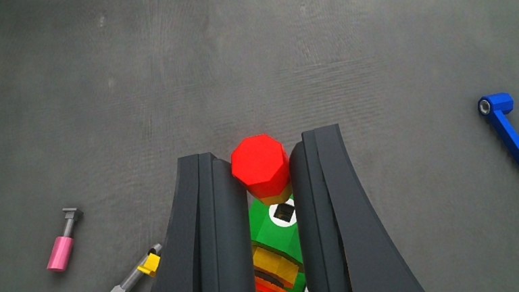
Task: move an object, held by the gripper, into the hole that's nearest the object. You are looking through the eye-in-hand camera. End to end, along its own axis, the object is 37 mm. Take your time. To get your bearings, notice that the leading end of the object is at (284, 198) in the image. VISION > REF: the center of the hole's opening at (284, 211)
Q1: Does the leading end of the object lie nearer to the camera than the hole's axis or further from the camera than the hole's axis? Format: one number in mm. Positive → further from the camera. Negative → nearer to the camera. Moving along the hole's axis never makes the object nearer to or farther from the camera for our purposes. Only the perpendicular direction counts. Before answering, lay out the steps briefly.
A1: Lower end at (284, 198), hole at (284, 211)
Gap along the axis ≈ 14.0 mm
Pushed straight in, it lands at (284, 210)
Its miss has a component of 1.1 px further from the camera
Scale that way ≈ 2.25 px/mm
Offset = 1.1 / 2.25 = 0.5 mm
So: +0.5

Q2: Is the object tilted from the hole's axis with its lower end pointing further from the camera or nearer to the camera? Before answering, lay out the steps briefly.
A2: Lower end at (284, 198)
30 mm back along its center line: (262, 167)
If it were straight, that would be at (285, 161)
The difference has a component of 5.9 px nearer to the camera
At about 2.82 px/mm, that's 5.9 / 2.82 = 2.1 mm
Its rear end leans asin(2.1 / 30) = 4° that way, so its lower end points further from the camera
So: further

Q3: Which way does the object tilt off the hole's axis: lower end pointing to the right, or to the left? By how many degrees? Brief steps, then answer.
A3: Lower end at (284, 198)
30 mm back along its center line: (262, 167)
If it were straight, that would be at (285, 161)
The difference has a component of 22.1 px to the left
At about 3.19 px/mm, that's 22.1 / 3.19 = 6.9 mm
Its rear end leans asin(6.9 / 30) = 13° that way, so its lower end points to the right
So: 13° right

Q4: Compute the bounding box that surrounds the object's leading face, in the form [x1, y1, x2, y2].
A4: [278, 192, 290, 203]

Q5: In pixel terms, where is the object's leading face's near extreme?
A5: (284, 203)

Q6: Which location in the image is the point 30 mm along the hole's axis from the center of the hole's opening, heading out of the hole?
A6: (284, 181)

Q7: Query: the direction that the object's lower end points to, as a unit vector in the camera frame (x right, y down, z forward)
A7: [0.29, 0.45, 0.85]

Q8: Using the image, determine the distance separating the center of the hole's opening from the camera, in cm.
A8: 14.7 cm

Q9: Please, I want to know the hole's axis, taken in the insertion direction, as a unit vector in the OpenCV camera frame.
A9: [0.06, 0.52, 0.85]

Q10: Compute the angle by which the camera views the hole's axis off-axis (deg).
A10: 20
